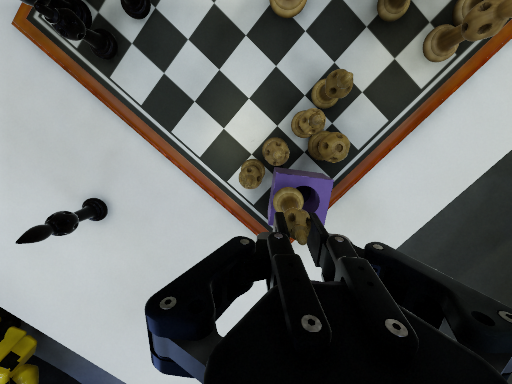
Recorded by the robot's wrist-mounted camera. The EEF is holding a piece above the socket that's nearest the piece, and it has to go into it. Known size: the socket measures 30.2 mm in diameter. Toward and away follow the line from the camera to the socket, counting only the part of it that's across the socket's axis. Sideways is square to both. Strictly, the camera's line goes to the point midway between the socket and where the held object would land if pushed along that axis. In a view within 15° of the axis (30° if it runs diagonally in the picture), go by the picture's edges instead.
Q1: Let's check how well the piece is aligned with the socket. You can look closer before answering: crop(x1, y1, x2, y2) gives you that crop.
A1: crop(240, 160, 350, 270)
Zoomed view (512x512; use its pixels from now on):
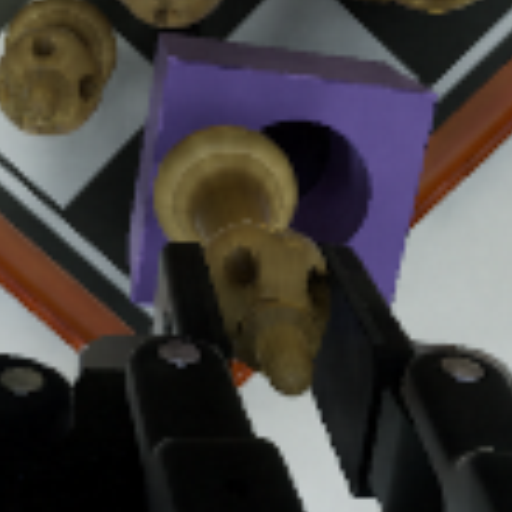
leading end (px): (222, 188)
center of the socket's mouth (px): (293, 194)
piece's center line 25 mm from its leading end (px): (242, 243)
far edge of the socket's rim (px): (325, 258)
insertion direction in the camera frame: [0.04, -0.23, 0.97]
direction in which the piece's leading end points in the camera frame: [0.00, -0.34, 0.94]

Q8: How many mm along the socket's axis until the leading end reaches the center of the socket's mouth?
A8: Unclear at this size: probably 0 to 17 mm. A closer look would settle it.
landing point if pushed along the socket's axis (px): (219, 181)

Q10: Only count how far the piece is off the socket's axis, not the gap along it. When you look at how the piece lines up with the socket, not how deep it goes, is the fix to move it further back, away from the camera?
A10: Yes

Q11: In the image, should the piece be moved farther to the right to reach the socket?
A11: Yes

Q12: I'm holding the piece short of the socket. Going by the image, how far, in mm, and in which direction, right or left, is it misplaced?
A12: 12.0 mm, left

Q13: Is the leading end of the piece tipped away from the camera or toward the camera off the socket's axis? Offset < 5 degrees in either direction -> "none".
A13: toward

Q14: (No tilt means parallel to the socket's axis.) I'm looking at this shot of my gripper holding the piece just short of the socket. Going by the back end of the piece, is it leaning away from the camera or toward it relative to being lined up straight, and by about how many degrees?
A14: Away from the camera, 7°
